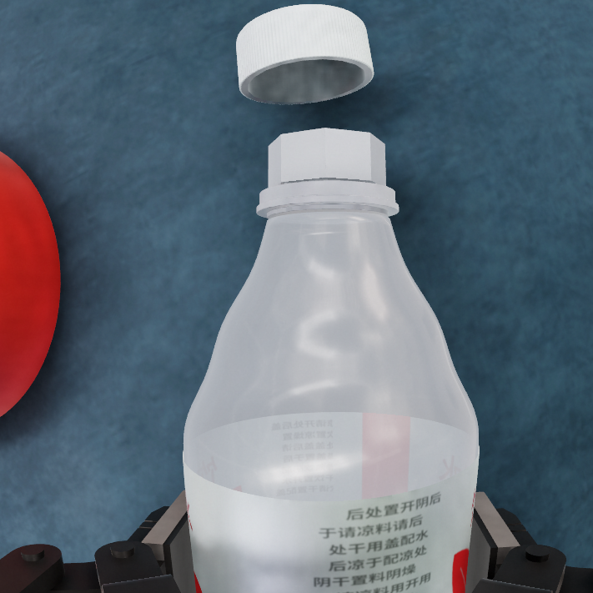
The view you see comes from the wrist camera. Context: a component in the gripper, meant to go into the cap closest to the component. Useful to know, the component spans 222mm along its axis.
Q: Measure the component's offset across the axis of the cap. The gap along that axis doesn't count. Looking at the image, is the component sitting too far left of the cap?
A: No
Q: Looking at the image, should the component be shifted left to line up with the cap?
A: Yes
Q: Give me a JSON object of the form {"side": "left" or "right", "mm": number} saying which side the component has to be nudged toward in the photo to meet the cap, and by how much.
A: {"side": "left", "mm": 3}
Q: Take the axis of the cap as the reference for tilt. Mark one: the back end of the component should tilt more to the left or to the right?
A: right
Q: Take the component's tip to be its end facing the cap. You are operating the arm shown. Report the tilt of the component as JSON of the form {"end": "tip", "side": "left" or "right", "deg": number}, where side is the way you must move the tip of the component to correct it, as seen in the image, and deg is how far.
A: {"end": "tip", "side": "left", "deg": 5.9}
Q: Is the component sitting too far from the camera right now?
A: No
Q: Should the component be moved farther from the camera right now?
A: Yes
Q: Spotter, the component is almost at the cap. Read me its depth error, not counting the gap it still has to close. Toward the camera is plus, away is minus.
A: +2 mm
